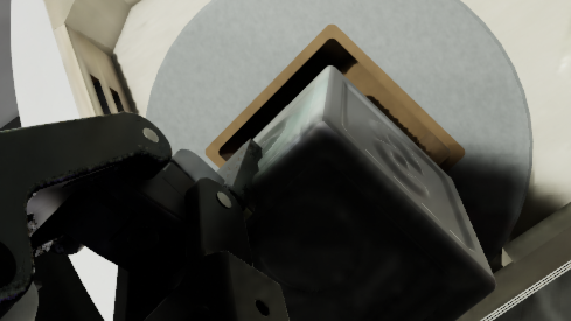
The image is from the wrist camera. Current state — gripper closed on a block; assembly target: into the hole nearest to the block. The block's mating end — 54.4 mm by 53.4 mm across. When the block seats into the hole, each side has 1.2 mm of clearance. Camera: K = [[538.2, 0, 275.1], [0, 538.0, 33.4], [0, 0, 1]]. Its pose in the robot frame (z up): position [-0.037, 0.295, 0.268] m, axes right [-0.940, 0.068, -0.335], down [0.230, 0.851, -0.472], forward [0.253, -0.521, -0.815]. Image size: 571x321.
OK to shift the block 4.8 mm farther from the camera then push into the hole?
Not yet. That move goes the wrong way. Swing the block's back end 2 degrees right and 2 degrees closer to the camera, pivoting on its leading end. Shift the block 4.8 mm closer to the camera. Then push it straight in.

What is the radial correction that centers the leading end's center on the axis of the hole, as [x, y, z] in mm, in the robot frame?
[-1.4, -3.7, 2.7]

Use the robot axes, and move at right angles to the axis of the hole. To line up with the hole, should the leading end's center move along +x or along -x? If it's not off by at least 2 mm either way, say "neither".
neither

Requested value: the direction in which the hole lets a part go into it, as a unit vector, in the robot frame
[0.13, -0.62, -0.78]

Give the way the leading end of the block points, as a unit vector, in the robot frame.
[0.08, -0.64, -0.76]
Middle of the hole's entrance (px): (331, 152)
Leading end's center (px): (331, 177)
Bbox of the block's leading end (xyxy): [215, 61, 454, 285]
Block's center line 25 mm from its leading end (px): (328, 216)
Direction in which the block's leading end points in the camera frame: [0.13, -0.17, 0.98]
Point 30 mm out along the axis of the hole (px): (332, 188)
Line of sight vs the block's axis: 25 degrees
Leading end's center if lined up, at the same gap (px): (332, 163)
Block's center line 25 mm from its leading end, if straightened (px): (332, 213)
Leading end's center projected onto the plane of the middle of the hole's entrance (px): (331, 165)
